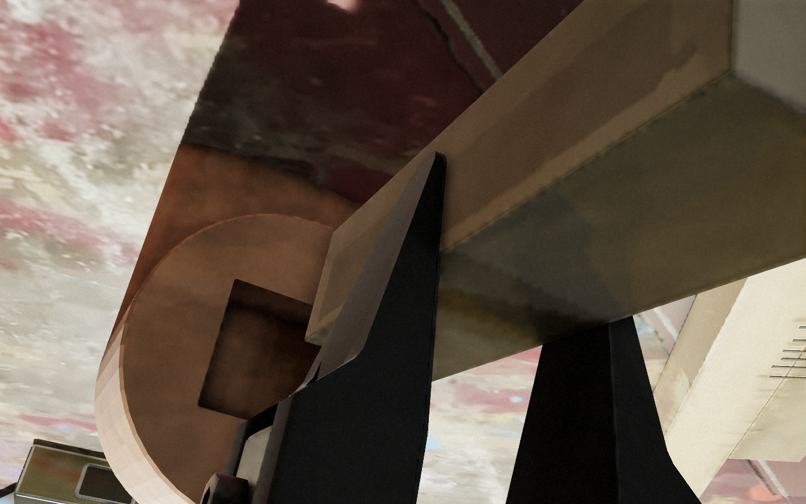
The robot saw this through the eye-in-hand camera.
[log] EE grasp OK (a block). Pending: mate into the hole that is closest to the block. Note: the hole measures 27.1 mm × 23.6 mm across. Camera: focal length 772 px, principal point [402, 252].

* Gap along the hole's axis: 20.8 mm

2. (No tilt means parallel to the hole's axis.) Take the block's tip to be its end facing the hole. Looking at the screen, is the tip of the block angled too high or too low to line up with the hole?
Too high

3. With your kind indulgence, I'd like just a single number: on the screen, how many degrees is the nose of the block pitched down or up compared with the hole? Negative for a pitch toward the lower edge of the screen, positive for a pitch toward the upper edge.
+2.2°
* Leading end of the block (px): [381, 307]
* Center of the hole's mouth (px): [289, 362]
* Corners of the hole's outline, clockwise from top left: [234, 278], [369, 324], [344, 447], [196, 405]

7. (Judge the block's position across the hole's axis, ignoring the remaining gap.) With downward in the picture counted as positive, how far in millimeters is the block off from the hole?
-5.7 mm
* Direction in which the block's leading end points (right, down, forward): [-0.42, 0.29, 0.86]
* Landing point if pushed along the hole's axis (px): [333, 337]
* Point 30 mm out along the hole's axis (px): [356, 320]
